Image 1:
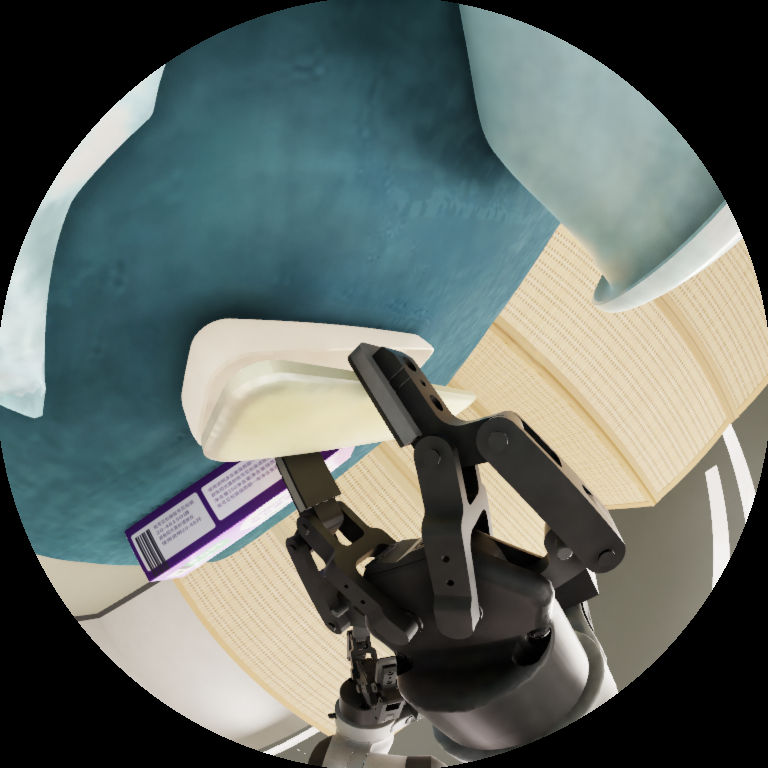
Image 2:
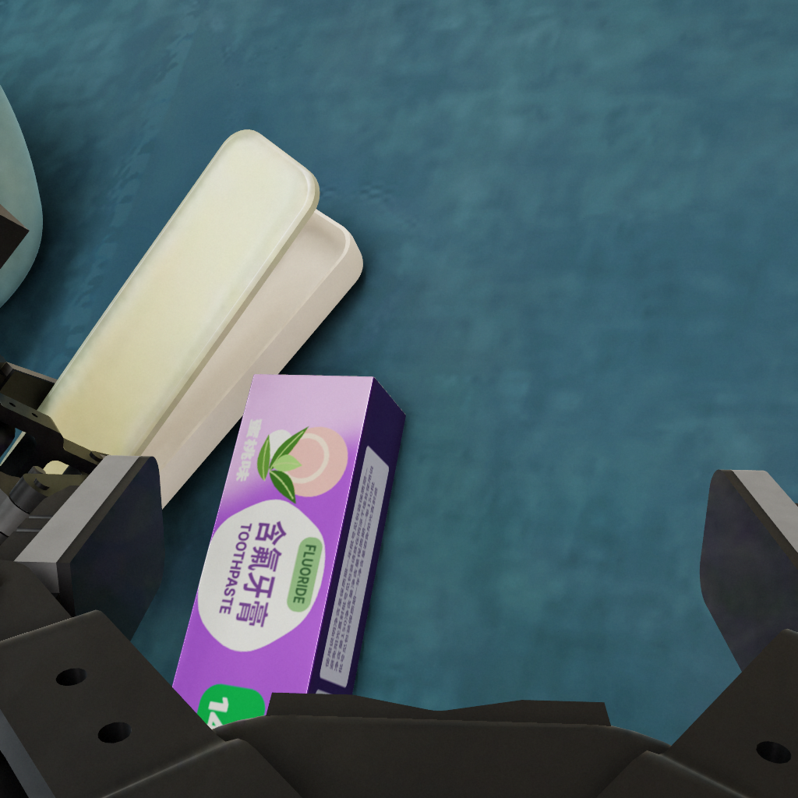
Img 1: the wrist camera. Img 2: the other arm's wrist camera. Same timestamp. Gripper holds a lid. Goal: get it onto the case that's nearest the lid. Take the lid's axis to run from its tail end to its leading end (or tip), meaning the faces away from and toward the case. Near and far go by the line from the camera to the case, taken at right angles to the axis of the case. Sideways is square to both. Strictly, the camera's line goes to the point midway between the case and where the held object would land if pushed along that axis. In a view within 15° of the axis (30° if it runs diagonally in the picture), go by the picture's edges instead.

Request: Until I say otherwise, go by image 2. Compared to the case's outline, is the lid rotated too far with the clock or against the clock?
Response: with
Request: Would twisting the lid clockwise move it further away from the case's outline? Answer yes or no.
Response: Yes
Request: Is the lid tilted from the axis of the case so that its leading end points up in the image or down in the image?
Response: up
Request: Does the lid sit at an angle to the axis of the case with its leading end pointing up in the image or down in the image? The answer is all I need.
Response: up
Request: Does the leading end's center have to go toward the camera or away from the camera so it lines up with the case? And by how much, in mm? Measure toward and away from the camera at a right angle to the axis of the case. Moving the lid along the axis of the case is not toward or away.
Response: 0 mm
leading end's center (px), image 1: [393, 411]
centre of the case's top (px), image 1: [362, 379]
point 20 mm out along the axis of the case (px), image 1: [385, 403]
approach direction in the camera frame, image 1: [-0.67, -0.69, 0.27]
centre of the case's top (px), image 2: [183, 377]
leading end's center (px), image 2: [149, 350]
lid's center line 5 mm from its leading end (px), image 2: [142, 348]
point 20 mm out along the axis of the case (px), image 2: [158, 357]
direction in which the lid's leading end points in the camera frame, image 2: [0.36, 0.16, 0.92]
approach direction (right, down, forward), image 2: [0.33, 0.41, 0.85]
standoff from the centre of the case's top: 26 mm
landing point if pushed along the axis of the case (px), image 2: [183, 378]
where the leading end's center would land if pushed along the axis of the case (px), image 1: [362, 379]
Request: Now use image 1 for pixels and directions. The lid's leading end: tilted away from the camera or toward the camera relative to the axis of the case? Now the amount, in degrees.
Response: 7° away
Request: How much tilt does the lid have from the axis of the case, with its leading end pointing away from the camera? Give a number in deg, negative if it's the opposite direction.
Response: 7
